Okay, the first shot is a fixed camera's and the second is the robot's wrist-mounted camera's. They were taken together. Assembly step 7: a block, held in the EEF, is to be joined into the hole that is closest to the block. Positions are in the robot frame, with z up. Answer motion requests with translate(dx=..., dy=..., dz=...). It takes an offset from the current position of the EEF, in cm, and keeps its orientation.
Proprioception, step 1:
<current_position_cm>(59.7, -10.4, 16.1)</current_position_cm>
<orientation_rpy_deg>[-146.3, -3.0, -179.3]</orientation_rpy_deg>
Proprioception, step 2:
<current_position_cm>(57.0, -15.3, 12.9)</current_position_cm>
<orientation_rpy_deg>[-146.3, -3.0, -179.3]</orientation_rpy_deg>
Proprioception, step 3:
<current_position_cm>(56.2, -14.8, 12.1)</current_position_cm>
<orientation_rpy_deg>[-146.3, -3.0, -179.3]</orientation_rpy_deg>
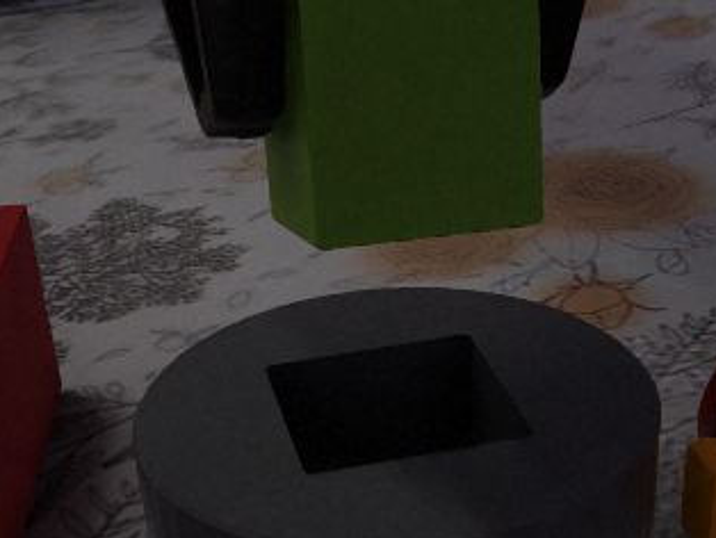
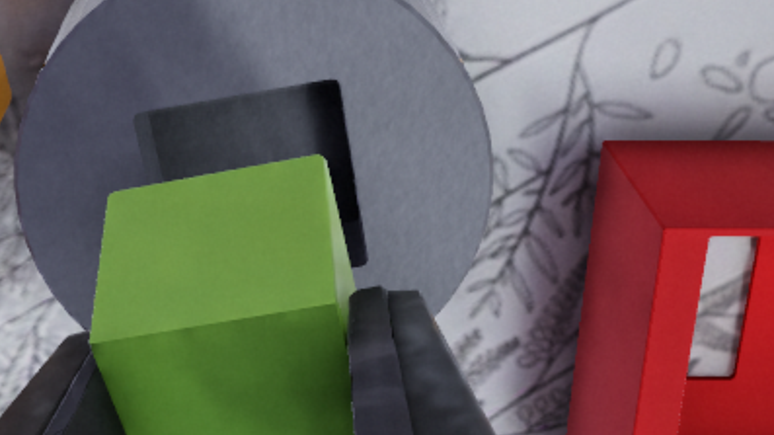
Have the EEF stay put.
translate(dx=0.0, dy=0.0, dz=0.0)
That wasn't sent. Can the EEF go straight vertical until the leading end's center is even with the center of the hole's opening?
translate(dx=0.0, dy=0.0, dz=-2.4)
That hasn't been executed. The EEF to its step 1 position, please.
translate(dx=3.5, dy=4.4, dz=4.0)
